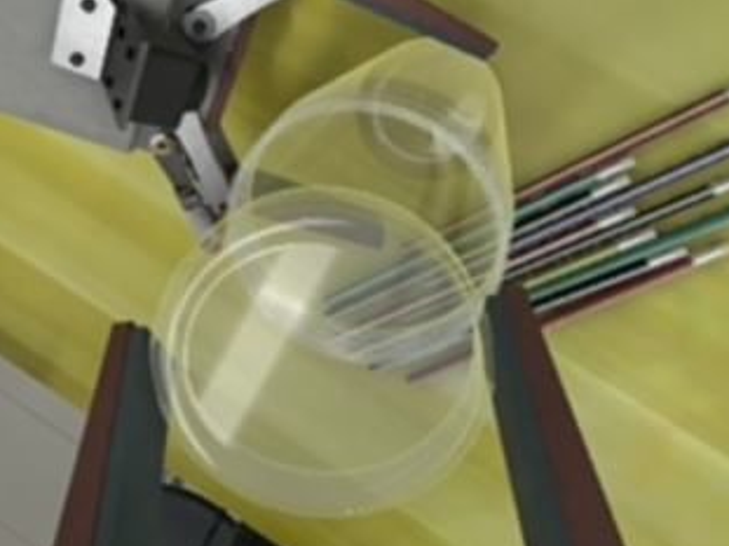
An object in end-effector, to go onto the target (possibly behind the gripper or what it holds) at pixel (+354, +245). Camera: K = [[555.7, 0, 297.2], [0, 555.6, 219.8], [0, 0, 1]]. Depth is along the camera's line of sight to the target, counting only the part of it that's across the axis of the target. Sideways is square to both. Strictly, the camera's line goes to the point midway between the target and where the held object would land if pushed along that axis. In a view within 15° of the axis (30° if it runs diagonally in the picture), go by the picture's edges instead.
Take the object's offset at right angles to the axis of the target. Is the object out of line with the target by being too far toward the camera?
No
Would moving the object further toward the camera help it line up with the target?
Yes
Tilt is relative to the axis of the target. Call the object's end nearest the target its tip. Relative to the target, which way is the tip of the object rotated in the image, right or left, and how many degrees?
Left, 7 degrees
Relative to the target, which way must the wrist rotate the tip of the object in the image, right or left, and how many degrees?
Right, 7 degrees
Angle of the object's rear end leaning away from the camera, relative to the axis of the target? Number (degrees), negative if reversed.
-12
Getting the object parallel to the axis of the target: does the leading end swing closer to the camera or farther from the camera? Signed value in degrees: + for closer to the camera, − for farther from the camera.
12
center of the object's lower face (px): [321, 340]
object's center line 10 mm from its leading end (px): [318, 361]
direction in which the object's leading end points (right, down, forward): [0.10, -0.23, 0.97]
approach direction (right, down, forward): [0.30, -0.35, 0.89]
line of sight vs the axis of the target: 26 deg
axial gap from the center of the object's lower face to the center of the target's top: 11.7 mm
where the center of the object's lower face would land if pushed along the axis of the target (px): [333, 315]
